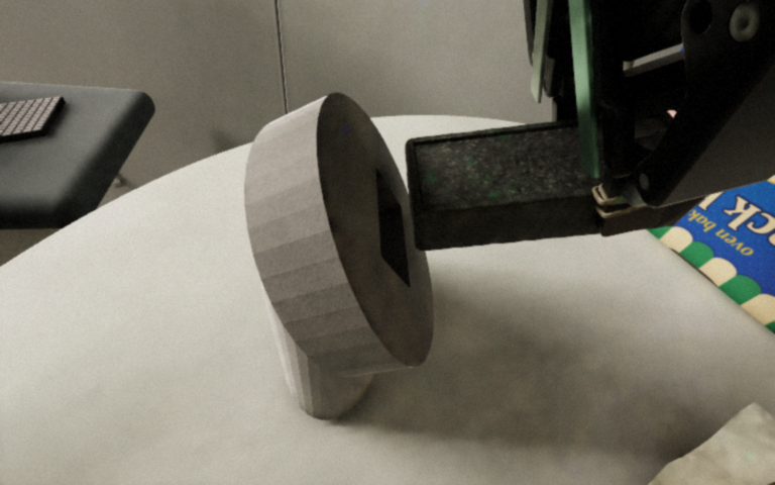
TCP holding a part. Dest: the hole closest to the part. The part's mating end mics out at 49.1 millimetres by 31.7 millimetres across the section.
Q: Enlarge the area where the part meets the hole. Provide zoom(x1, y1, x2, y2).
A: zoom(310, 20, 620, 330)
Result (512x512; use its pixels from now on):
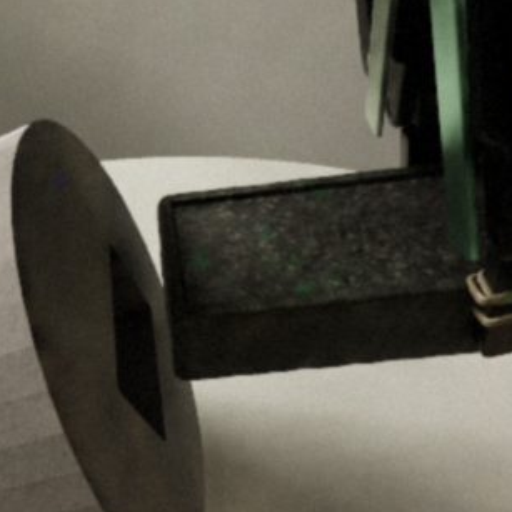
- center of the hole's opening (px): (137, 341)
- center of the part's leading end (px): (164, 289)
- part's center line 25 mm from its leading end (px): (247, 280)
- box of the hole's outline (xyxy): [108, 239, 166, 444]
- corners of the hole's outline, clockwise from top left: (108, 239), (151, 306), (166, 444), (117, 390)
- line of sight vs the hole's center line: 74 deg
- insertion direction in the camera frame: [-0.92, 0.27, 0.30]
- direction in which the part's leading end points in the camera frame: [-0.99, 0.10, 0.06]
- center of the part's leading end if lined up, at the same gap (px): (167, 331)
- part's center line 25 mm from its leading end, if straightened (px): (245, 262)
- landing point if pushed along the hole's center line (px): (136, 298)
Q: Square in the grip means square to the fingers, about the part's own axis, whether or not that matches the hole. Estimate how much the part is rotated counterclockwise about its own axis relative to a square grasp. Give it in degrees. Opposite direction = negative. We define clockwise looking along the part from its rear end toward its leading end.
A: 8
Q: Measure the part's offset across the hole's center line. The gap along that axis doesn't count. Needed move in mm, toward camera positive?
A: 13.4 mm
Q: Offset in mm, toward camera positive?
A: -13.4 mm
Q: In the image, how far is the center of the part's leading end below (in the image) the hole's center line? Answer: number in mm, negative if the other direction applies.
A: -12.1
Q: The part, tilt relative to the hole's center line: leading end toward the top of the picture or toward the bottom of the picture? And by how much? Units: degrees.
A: 12 deg up
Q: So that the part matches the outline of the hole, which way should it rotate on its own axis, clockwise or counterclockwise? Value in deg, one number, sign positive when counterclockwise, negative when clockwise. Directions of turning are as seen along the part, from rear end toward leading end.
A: 0
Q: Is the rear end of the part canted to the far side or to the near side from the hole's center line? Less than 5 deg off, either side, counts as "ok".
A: far side
